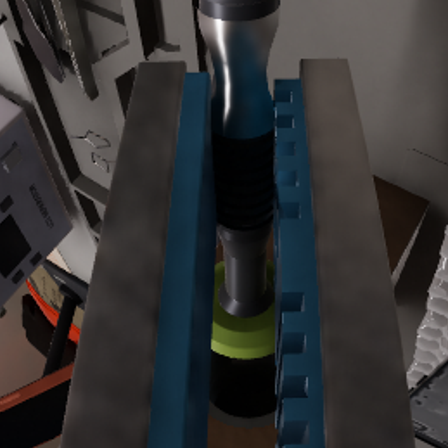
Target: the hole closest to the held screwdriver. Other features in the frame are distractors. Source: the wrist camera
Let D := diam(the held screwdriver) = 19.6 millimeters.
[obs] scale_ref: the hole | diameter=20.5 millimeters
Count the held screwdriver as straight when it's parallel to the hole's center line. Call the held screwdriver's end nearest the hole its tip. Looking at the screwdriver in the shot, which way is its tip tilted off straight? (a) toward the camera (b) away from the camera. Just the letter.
a
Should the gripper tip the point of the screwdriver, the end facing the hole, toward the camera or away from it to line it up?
Away from it
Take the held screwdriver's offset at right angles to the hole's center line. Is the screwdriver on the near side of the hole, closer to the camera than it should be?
No
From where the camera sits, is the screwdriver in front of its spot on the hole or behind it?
behind
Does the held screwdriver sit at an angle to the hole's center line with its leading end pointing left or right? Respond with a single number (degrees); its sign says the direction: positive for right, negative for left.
-1
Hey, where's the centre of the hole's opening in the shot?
(249, 370)
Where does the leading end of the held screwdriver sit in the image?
(246, 313)
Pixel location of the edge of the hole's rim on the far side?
(246, 325)
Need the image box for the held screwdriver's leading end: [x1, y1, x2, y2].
[190, 270, 302, 361]
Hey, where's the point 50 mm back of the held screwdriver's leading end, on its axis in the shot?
(240, 69)
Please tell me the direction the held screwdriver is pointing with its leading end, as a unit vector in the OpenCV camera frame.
[0.05, 0.80, 0.60]
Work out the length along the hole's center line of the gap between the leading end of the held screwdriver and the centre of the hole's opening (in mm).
23.0 mm
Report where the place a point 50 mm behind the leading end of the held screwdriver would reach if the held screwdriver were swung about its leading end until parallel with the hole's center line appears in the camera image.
(235, 127)
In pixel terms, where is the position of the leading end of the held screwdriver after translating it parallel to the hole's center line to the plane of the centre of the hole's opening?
(248, 354)
